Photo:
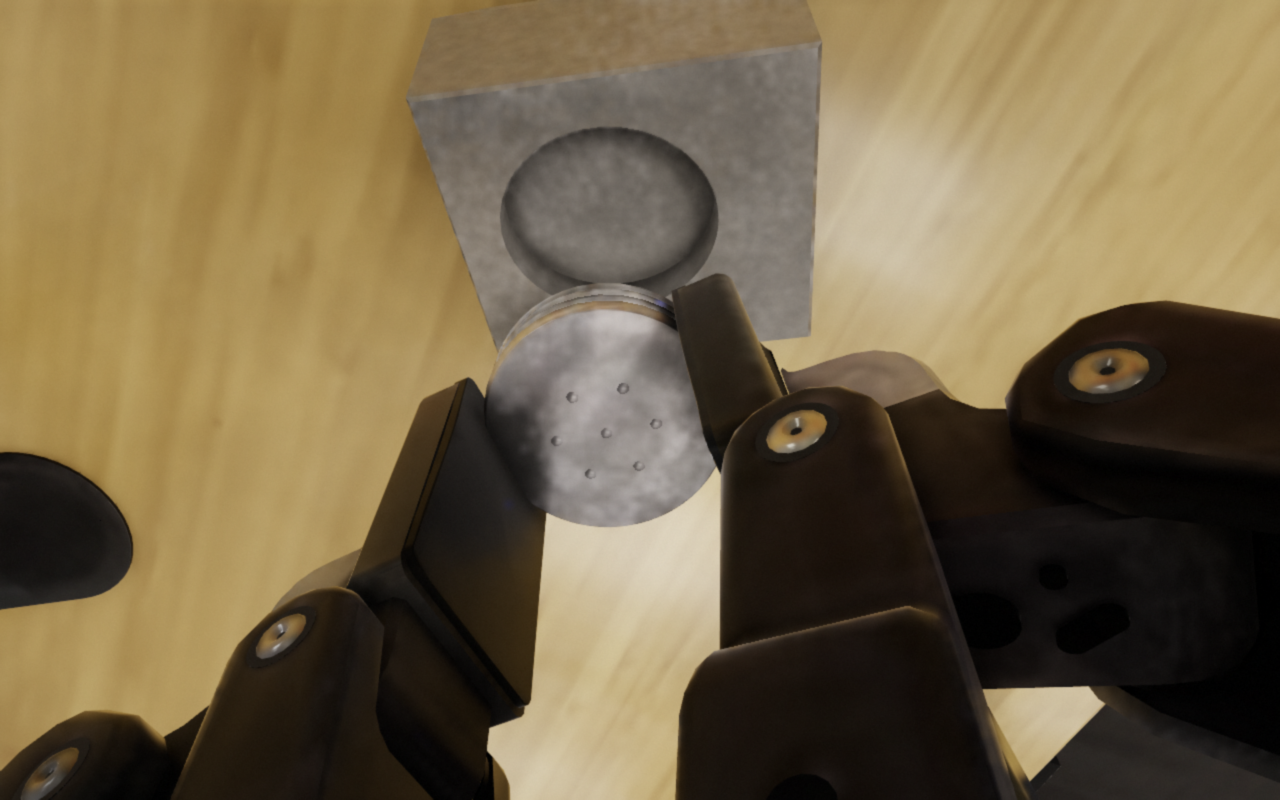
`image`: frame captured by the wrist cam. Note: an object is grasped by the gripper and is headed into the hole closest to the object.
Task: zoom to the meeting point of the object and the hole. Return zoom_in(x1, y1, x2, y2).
zoom_in(450, 70, 970, 590)
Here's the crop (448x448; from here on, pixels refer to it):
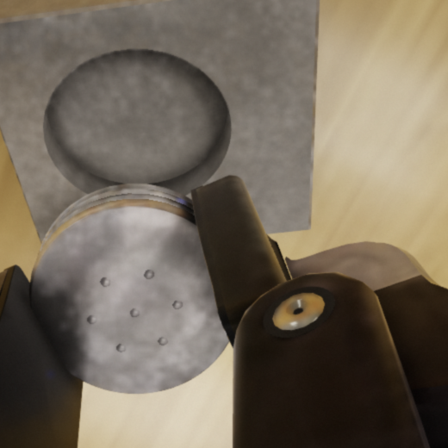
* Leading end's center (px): (136, 280)
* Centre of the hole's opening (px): (137, 135)
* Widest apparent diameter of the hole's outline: 188 px
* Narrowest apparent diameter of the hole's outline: 156 px
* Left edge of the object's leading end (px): (35, 279)
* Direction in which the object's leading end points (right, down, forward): [-0.02, -0.42, 0.91]
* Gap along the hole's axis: 29.0 mm
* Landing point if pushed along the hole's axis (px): (136, 161)
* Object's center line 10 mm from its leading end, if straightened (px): (136, 331)
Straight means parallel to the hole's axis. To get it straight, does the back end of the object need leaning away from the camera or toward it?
Away from the camera
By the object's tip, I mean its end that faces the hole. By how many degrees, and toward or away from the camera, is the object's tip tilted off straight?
23 degrees, away from the camera.
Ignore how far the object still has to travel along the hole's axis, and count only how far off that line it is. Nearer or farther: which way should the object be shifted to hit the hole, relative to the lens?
Nearer
